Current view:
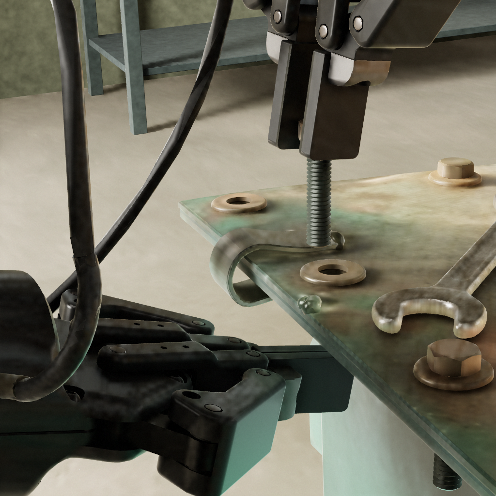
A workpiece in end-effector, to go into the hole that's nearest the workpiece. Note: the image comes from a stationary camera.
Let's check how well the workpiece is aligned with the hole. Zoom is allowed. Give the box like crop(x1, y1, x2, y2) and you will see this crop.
crop(230, 140, 400, 310)
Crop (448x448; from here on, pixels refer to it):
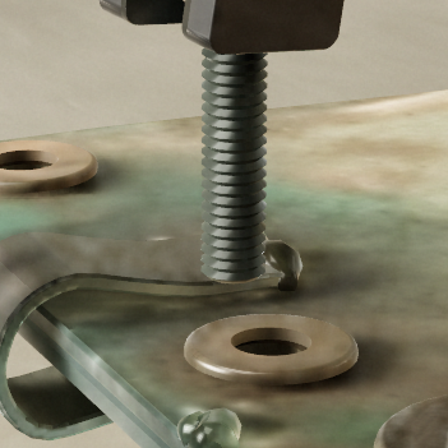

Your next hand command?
Shift the workpiece 5 mm right and 8 mm to the near side. Then push it straight in.

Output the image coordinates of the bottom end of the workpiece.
(233, 274)

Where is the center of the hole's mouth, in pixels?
(271, 341)

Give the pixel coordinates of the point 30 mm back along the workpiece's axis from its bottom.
(234, 68)

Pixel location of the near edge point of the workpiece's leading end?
(232, 286)

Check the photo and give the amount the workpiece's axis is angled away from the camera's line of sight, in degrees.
70°

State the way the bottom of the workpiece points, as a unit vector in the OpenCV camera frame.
[0.01, 0.94, 0.35]

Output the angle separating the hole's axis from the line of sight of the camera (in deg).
70°

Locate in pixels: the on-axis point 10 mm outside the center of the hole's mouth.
(272, 273)

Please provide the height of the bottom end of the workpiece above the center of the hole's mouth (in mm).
7 mm

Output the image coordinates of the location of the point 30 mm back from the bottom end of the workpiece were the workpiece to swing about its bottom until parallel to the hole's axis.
(236, 67)

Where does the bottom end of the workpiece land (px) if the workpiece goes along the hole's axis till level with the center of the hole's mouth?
(232, 321)
